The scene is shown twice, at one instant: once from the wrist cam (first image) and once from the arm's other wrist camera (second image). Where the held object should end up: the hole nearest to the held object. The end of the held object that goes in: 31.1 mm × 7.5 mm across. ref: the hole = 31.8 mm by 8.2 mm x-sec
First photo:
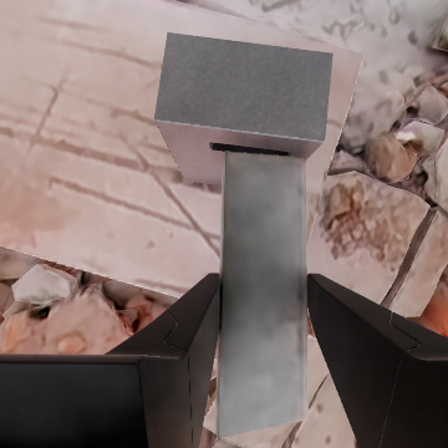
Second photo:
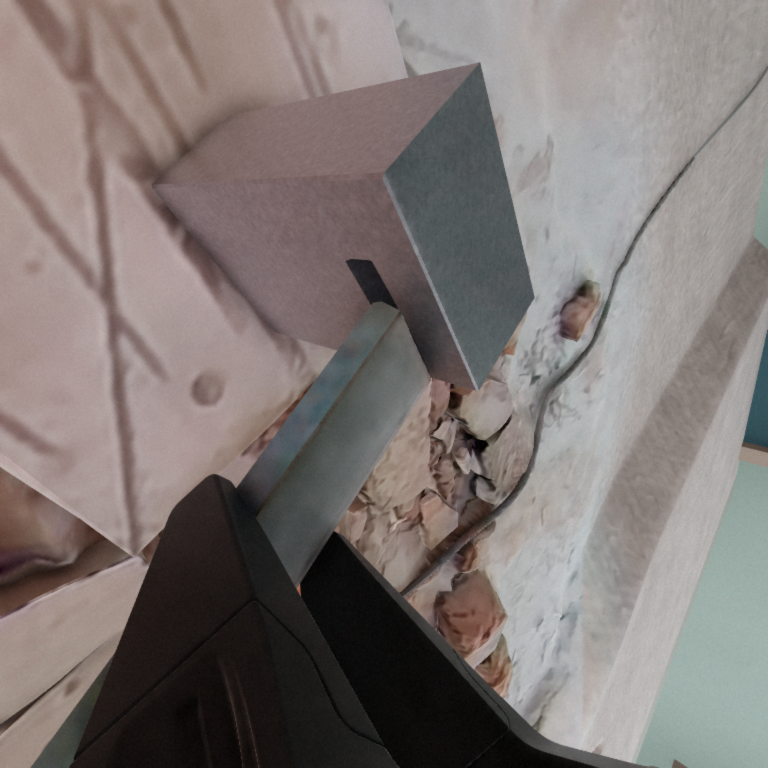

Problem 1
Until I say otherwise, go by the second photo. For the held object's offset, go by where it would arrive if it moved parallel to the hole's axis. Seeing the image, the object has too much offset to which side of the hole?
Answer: The right
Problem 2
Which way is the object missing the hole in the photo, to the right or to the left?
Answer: It's missing it to the right.
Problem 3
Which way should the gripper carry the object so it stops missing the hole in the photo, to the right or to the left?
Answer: It should carry it to the left.
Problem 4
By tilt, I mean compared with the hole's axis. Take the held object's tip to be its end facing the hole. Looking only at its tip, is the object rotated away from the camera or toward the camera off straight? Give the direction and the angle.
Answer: Toward the camera, 8.5°
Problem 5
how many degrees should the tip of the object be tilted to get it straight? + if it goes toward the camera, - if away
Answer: -8.5°
